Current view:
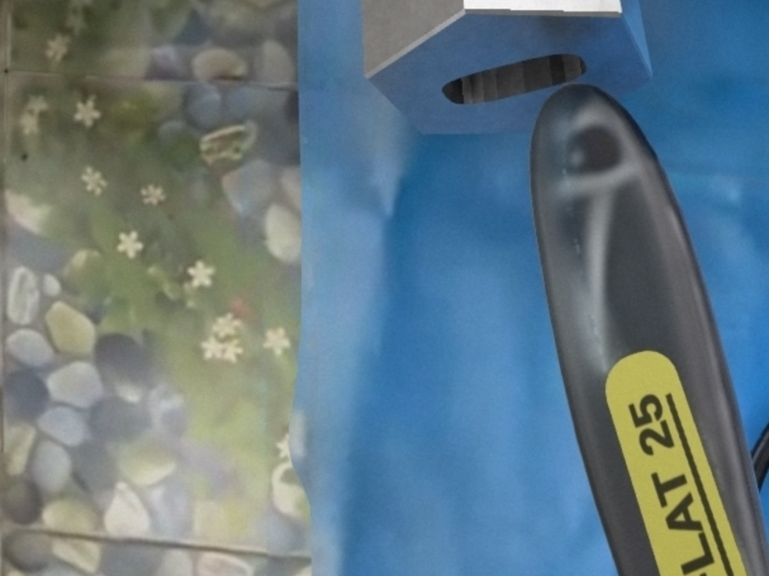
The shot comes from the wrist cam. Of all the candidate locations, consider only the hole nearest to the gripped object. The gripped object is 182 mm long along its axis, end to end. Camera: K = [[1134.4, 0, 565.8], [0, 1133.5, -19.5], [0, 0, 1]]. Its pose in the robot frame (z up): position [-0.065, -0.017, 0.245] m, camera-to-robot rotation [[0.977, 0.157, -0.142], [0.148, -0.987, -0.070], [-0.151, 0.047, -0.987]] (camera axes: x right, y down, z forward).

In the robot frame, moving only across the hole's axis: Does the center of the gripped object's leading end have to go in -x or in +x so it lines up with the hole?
-x

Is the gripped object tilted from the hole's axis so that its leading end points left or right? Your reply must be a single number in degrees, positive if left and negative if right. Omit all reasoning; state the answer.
+6

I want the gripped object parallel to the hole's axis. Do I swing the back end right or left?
Left

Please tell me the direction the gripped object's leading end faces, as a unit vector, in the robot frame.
[-0.43, 0.74, -0.52]

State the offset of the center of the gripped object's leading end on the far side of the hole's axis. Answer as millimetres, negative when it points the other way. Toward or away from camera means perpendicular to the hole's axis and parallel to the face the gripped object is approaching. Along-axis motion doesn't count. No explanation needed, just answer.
-2.5
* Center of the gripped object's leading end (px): (568, 86)
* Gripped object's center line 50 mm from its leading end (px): (664, 447)
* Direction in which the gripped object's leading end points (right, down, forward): [-0.23, -0.82, 0.52]
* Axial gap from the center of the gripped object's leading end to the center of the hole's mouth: 3.5 mm
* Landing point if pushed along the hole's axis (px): (565, 65)
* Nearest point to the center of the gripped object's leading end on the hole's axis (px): (516, 101)
